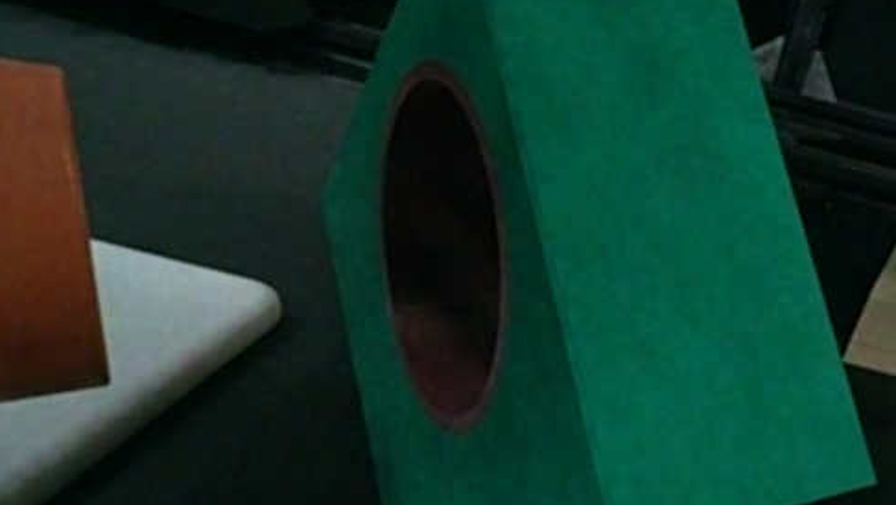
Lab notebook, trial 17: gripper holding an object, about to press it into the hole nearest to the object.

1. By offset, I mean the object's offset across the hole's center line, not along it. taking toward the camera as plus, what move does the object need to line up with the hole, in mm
+16.7 mm
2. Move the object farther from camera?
No
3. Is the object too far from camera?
Yes
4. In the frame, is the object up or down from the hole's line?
It's up from the line in the frame.
